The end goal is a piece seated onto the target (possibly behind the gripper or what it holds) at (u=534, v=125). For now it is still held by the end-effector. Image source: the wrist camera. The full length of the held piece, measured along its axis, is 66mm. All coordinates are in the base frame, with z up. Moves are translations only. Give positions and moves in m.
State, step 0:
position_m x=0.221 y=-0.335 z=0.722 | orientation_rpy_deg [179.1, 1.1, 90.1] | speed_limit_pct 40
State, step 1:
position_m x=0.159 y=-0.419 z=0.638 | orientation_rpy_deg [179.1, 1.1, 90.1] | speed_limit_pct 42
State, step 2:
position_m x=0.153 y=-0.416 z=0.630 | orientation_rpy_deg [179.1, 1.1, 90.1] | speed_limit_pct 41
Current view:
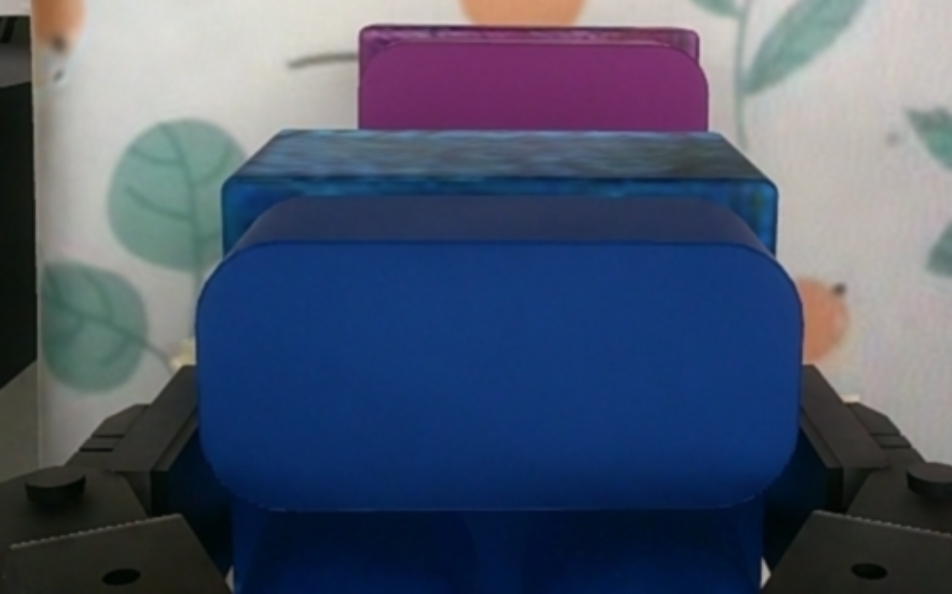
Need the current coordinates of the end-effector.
x=0.153 y=-0.416 z=0.630
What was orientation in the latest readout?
[179.1, 1.1, 90.1]
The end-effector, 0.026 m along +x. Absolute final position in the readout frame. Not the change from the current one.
x=0.179 y=-0.416 z=0.630
